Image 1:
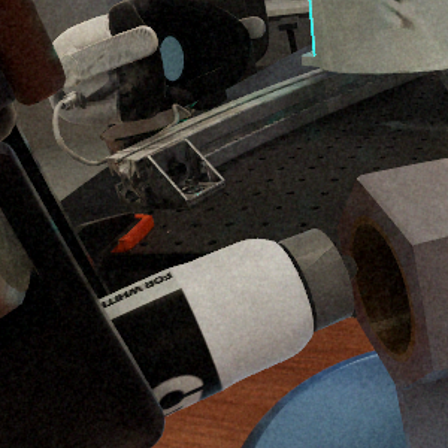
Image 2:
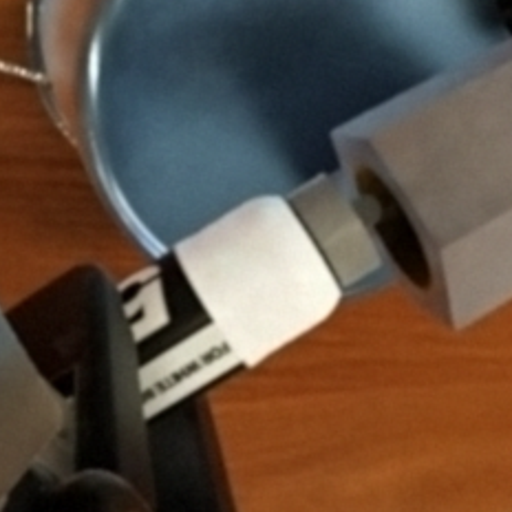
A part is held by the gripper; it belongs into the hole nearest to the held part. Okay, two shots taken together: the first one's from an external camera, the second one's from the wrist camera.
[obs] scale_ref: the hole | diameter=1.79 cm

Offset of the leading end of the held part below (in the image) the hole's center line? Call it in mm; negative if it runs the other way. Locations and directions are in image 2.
-3.5

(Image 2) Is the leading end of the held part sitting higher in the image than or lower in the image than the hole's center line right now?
Higher

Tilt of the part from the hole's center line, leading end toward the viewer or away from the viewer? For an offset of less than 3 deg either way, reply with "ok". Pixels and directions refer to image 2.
Toward

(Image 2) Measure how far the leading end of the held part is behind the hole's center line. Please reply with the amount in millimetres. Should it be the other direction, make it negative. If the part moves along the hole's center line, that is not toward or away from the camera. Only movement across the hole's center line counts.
-4.4

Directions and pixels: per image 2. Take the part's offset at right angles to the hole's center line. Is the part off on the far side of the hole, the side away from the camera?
No

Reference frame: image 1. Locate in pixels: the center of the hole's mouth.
[380, 289]

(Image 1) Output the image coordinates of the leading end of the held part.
[356, 263]

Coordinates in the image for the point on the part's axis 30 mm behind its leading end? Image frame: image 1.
[147, 351]

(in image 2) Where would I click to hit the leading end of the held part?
[378, 202]

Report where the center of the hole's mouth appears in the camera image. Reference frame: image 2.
[392, 227]

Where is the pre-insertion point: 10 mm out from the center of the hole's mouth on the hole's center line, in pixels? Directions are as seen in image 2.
[324, 266]

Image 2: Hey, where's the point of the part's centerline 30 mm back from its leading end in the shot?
[168, 334]

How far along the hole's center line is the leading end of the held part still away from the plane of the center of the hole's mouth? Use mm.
1.0 mm

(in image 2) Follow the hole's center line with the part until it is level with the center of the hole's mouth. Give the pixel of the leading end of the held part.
[385, 198]

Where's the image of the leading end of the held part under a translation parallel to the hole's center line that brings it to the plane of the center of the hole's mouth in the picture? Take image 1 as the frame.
[362, 261]

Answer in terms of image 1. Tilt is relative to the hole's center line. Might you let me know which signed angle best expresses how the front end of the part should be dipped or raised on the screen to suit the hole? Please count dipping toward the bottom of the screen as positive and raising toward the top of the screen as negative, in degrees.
+5.5°

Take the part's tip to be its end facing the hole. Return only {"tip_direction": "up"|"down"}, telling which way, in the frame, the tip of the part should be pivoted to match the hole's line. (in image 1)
{"tip_direction": "down"}
